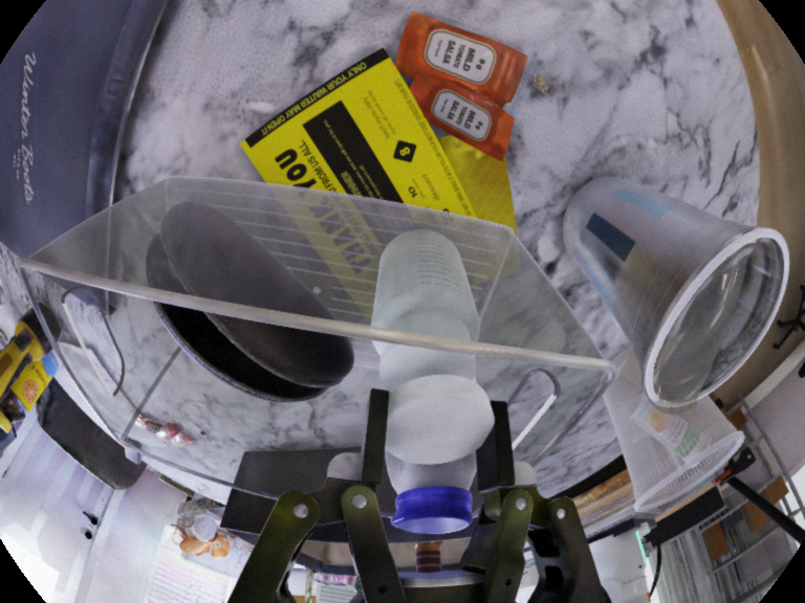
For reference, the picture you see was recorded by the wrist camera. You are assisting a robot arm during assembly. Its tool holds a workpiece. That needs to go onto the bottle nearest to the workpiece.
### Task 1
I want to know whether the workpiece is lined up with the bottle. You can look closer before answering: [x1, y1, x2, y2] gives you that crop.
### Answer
[350, 290, 560, 500]
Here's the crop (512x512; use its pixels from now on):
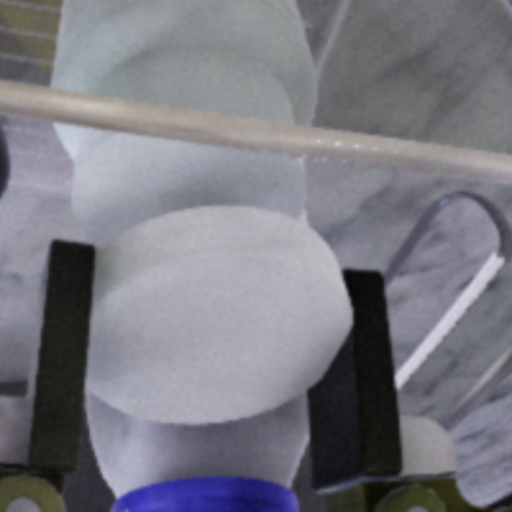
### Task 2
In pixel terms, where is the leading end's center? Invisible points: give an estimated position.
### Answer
(207, 302)
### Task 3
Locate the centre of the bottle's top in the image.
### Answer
(189, 203)
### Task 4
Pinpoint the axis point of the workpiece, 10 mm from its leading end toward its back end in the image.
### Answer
(214, 347)
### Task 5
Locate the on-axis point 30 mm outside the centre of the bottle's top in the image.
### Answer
(199, 350)
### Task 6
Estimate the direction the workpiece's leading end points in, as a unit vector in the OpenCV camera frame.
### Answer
[-0.04, -0.48, 0.88]
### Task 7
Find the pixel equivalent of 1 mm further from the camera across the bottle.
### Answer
4.0
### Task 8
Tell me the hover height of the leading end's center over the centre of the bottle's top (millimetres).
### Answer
12
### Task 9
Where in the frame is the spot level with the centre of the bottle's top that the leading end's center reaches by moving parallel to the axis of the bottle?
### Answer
(203, 252)
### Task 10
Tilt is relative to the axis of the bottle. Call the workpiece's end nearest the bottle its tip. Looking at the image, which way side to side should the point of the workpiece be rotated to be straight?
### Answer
Right
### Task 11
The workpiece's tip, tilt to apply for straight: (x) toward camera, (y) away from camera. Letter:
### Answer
x
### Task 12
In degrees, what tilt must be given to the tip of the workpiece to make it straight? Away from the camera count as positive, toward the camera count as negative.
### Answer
-5°
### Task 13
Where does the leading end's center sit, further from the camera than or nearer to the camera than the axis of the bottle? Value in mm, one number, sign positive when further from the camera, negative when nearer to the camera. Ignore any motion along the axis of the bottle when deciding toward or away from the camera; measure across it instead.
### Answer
14
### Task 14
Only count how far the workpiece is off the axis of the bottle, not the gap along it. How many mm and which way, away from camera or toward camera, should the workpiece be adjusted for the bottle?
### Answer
14 mm toward the camera.
